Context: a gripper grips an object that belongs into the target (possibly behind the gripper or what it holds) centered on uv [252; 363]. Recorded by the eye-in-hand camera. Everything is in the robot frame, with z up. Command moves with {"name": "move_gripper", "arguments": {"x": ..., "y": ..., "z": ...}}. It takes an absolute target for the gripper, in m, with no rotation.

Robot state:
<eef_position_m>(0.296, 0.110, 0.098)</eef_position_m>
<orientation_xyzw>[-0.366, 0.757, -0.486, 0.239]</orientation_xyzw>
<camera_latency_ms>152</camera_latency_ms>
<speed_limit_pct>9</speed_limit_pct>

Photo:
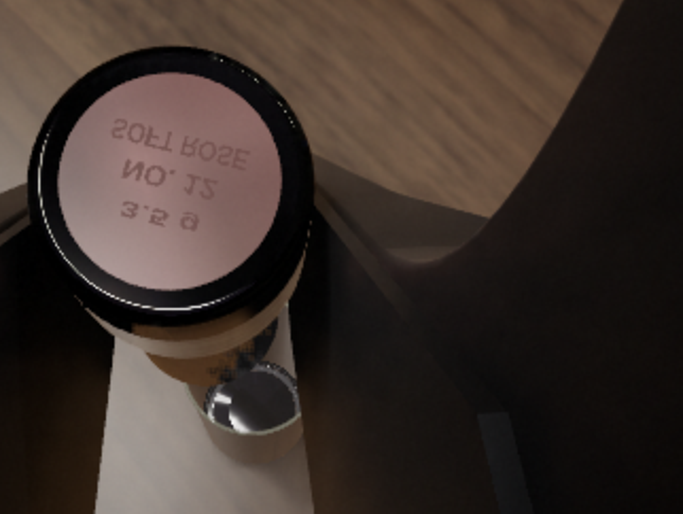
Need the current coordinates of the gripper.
(0.296, 0.110, 0.098)
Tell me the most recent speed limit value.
9%
